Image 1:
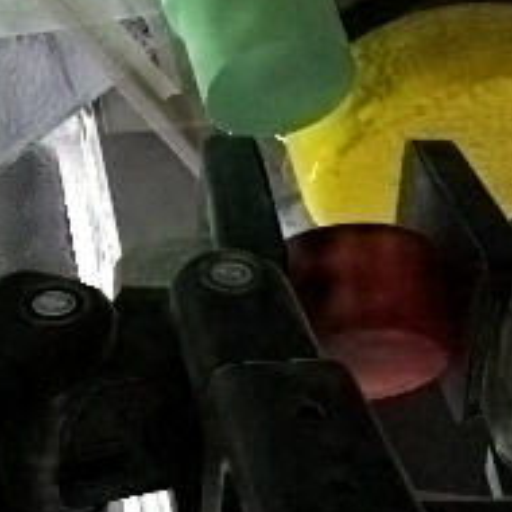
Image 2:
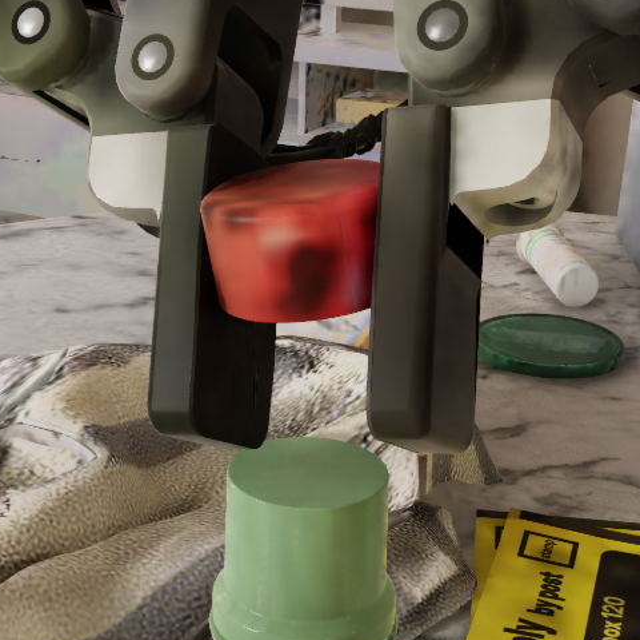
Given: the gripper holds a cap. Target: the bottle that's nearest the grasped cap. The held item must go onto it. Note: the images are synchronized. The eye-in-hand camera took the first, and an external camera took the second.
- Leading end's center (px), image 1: (343, 268)
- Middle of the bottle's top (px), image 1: (281, 90)
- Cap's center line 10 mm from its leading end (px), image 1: (353, 341)
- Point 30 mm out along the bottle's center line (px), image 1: (342, 276)
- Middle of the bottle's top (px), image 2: (308, 470)
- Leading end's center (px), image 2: (316, 288)
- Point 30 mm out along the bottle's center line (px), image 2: (314, 252)
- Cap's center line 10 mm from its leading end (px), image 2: (305, 208)
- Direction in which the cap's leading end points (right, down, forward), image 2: [0.13, 0.91, 0.40]
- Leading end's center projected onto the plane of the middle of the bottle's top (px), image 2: (310, 483)
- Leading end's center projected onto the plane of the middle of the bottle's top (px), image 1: (289, 105)

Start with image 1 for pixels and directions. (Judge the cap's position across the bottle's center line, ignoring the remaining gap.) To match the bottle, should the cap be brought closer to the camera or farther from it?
Closer

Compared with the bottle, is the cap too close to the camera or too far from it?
Too far

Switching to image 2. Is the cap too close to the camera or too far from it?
Too close

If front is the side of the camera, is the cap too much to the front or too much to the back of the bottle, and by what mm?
Too much to the front, 4 mm.
